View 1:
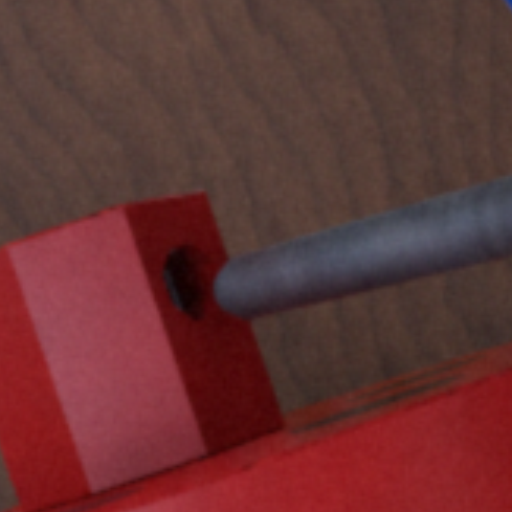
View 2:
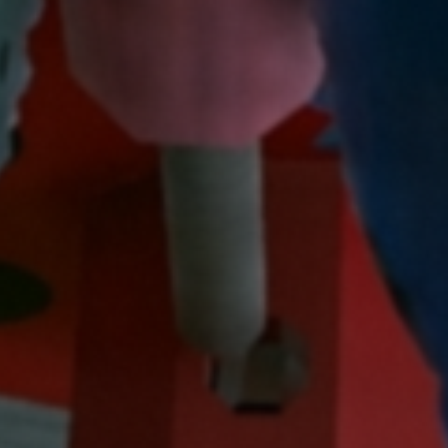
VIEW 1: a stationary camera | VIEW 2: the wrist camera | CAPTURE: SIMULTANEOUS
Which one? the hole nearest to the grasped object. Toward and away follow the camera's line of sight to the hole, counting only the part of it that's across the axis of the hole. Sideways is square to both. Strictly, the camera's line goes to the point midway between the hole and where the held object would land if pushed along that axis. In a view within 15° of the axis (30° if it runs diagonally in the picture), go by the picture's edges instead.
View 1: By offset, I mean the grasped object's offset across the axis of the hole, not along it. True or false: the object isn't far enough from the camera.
False

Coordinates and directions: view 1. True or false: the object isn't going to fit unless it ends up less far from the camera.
True

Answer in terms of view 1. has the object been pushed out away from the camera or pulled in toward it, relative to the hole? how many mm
pushed out away from the camera, 2 mm

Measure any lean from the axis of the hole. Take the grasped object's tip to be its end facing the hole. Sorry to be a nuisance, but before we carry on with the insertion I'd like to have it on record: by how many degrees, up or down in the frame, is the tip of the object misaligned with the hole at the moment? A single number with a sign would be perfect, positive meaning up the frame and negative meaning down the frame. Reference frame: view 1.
+6°

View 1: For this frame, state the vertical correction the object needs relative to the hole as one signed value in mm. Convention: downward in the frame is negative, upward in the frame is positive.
+2 mm
